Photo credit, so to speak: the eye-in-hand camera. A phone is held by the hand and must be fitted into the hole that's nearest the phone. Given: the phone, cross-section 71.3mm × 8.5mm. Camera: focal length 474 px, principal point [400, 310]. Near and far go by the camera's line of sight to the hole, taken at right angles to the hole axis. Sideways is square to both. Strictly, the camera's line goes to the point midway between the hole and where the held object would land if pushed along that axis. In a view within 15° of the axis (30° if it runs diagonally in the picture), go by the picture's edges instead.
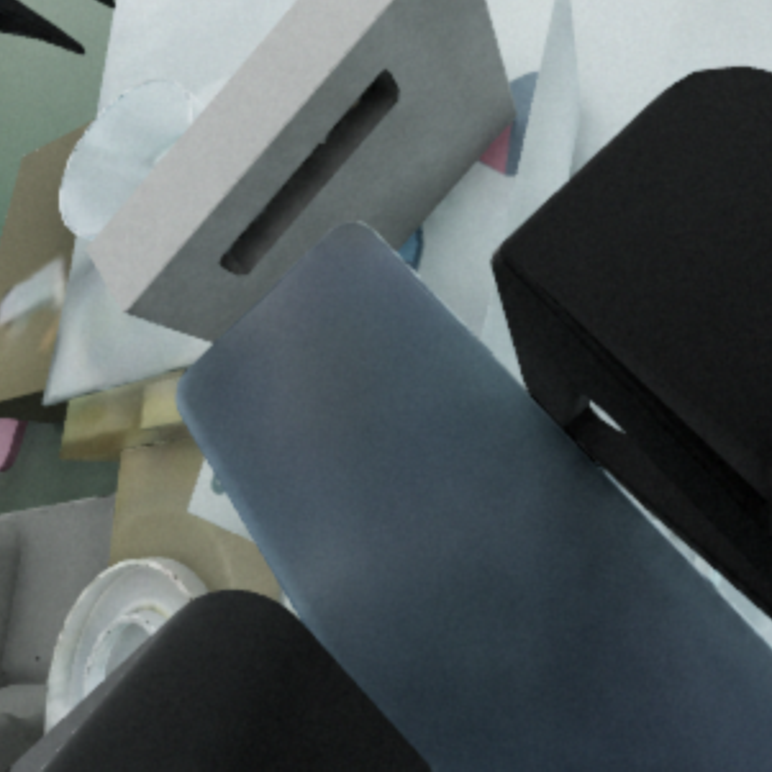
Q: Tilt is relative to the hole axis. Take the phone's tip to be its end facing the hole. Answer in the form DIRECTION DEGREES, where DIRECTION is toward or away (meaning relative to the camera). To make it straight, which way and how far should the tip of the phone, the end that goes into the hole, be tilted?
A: away 9

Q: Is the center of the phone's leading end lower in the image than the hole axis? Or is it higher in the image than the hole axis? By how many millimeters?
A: Lower, 35.2 mm

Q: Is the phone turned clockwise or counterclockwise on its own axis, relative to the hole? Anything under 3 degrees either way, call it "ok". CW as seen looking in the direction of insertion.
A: ok

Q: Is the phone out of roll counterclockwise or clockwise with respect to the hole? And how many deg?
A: 0 degrees

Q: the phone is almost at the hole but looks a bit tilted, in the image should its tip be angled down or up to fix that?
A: its tip should be angled down.

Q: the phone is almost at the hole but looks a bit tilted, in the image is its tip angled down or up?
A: its tip is angled up.
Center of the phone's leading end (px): [262, 302]
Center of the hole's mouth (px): [311, 177]
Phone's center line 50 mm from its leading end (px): [373, 449]
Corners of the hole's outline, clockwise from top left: [386, 65], [403, 95], [243, 279], [215, 264]
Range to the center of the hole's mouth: 14.9 cm
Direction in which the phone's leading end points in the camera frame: [-0.62, -0.69, 0.36]
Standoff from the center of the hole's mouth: 20.5 mm
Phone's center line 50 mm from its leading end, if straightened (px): [374, 433]
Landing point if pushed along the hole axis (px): [228, 262]
